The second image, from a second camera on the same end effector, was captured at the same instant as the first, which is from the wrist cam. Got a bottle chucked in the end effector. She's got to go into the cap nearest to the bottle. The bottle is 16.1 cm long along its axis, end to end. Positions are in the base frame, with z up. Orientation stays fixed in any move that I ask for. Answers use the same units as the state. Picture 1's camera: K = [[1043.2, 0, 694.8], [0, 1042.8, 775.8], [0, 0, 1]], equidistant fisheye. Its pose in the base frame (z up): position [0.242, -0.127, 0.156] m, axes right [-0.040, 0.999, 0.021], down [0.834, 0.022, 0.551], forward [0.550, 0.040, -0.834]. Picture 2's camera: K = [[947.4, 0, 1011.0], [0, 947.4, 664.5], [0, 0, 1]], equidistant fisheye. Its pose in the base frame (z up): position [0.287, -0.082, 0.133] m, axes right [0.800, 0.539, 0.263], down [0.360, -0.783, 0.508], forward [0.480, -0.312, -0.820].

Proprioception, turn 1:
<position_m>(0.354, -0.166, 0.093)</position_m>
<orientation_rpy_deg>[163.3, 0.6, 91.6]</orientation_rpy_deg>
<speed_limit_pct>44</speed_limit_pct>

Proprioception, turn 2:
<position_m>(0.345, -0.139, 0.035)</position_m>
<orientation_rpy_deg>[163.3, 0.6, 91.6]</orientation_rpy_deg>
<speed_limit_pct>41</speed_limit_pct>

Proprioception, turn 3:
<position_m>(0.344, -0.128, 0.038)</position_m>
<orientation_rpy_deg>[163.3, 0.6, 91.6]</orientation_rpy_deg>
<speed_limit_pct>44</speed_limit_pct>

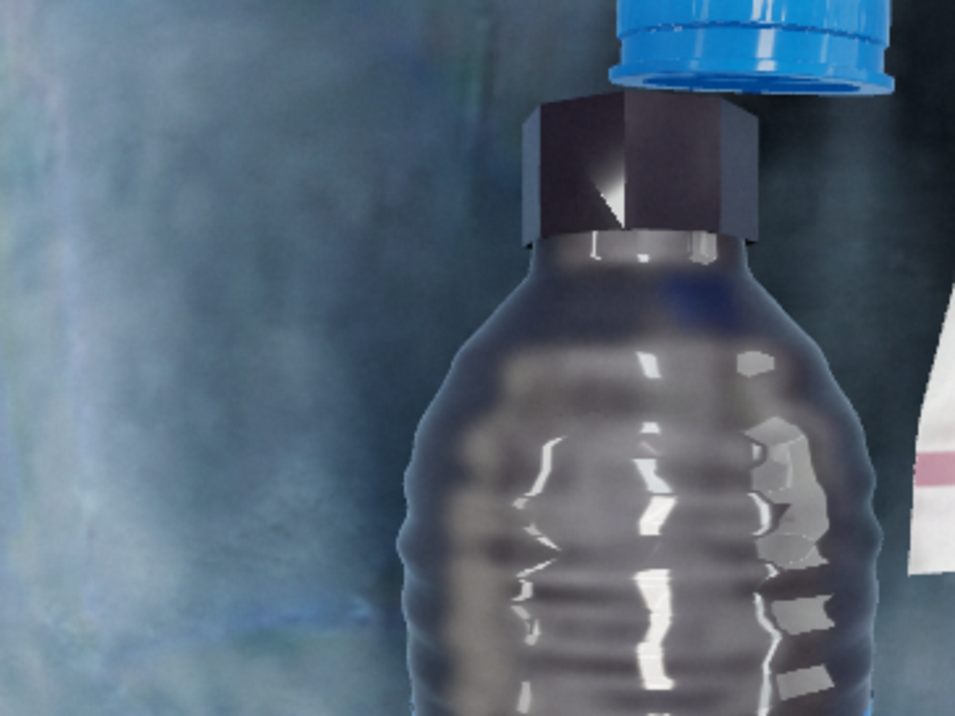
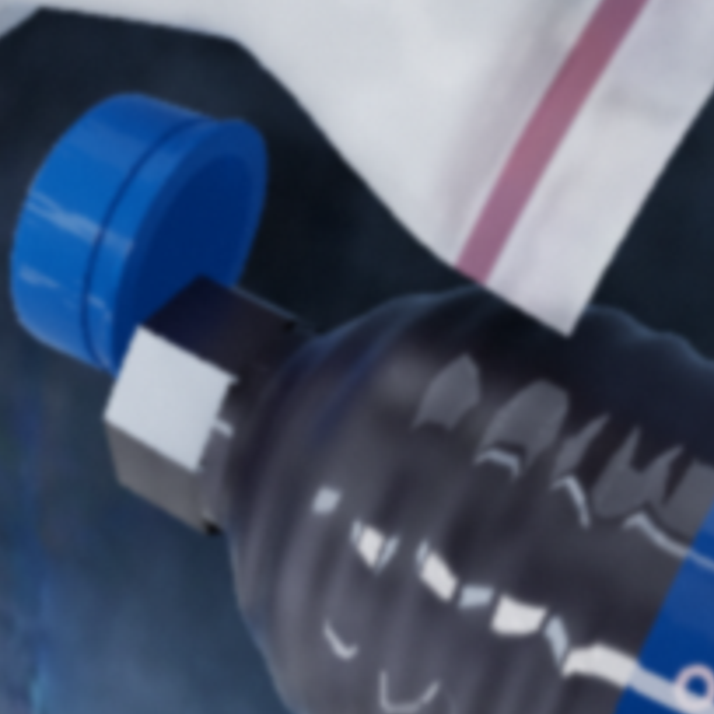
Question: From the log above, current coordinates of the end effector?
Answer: (0.344, -0.128, 0.038)
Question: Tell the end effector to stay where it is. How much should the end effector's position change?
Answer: (0.000, 0.000, 0.000)
